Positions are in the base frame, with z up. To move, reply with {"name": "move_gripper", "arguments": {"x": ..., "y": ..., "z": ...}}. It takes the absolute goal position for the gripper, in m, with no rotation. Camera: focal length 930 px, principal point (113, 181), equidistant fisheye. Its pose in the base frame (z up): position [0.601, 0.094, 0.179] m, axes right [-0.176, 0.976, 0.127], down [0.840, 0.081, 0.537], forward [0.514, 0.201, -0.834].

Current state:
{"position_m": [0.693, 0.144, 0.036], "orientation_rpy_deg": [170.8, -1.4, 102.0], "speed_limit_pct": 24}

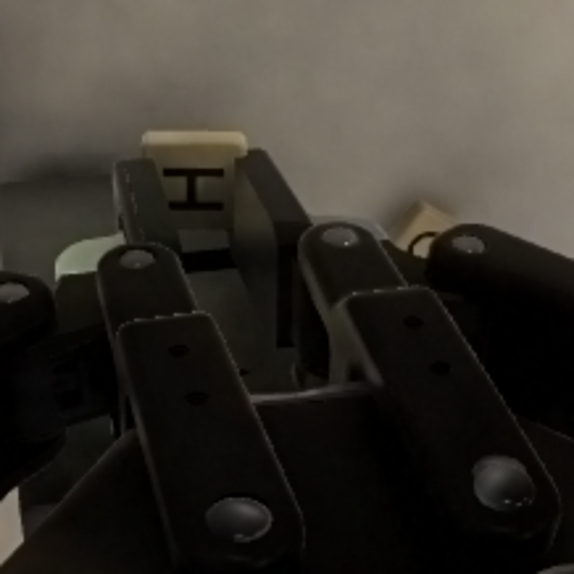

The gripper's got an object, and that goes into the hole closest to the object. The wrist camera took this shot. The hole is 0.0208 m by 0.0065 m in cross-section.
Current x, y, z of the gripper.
[0.693, 0.144, 0.036]

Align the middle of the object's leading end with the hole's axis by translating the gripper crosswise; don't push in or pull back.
{"name": "move_gripper", "arguments": {"x": 0.693, "y": 0.145, "z": 0.034}}
